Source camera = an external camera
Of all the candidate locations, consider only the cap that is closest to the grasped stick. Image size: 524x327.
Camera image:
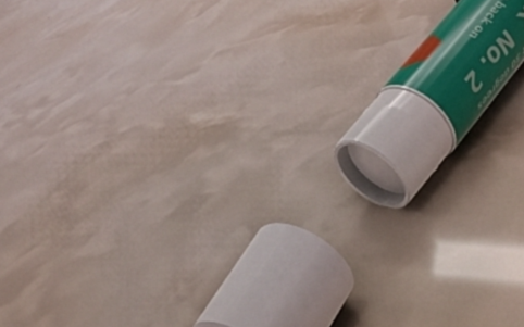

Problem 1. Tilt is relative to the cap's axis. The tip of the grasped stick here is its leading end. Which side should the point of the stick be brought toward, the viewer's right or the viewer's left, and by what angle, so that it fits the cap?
The viewer's right, 7°
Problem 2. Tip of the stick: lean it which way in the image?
Right
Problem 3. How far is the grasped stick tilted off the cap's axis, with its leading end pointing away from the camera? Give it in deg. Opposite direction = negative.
8
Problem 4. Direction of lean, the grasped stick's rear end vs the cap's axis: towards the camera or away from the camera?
Towards
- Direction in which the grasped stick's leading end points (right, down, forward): [-0.57, 0.70, -0.43]
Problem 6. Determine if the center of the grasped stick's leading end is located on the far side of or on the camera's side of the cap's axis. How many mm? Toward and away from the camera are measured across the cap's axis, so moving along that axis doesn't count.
Far side, 0.4 mm
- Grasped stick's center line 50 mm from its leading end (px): [499, 21]
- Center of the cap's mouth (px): [304, 261]
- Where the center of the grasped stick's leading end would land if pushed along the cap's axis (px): [312, 267]
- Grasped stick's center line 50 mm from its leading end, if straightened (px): [465, 25]
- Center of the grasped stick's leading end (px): [370, 176]
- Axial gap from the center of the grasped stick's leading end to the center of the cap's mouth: 23.8 mm
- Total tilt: 10°
